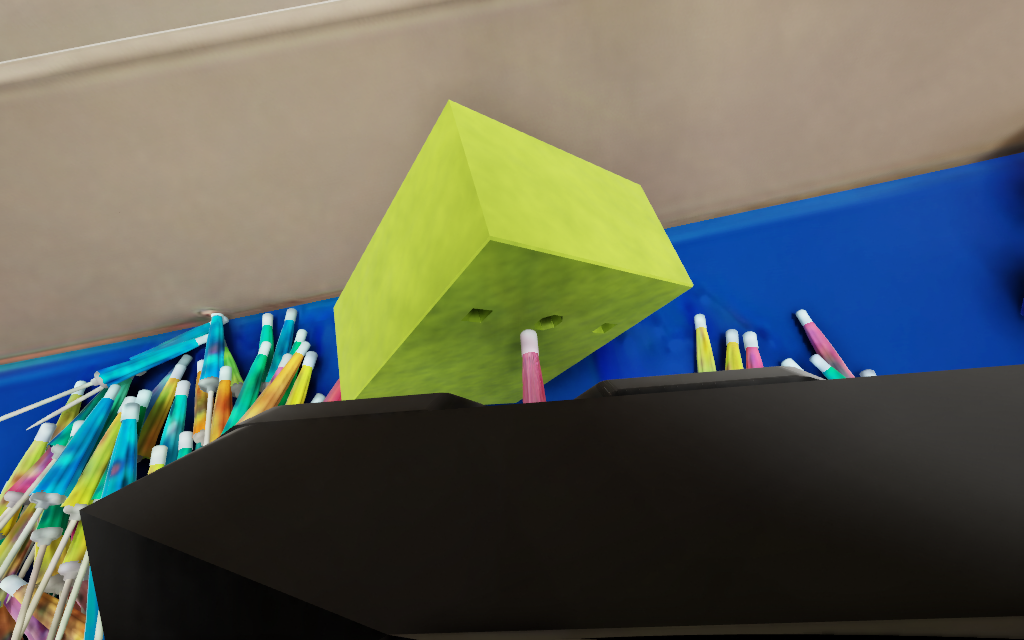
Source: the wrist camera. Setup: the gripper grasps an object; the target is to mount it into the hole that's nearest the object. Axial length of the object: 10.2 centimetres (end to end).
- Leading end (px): x=528, y=331
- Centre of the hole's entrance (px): x=548, y=322
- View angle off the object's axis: 60°
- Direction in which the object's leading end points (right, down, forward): [-0.06, -0.85, 0.52]
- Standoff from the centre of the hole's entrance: 3 mm
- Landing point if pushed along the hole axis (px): x=525, y=323
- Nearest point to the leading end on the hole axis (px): x=551, y=330
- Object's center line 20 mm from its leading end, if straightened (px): x=547, y=393
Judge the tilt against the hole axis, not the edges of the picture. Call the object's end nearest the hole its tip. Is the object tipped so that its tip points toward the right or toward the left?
Its tip points toward the right.
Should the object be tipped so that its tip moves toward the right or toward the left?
Its tip should move toward the left.
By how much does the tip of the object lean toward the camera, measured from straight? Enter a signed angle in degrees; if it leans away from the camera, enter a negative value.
-7°
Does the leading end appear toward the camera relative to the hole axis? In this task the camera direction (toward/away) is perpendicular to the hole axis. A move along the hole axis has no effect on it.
Yes
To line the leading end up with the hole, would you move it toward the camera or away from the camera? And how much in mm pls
Away, 5 mm
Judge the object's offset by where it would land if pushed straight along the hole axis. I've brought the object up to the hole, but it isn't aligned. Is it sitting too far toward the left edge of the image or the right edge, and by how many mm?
The left edge, 7 mm
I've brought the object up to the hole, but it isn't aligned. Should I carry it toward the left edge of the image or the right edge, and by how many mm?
The right edge, 7 mm
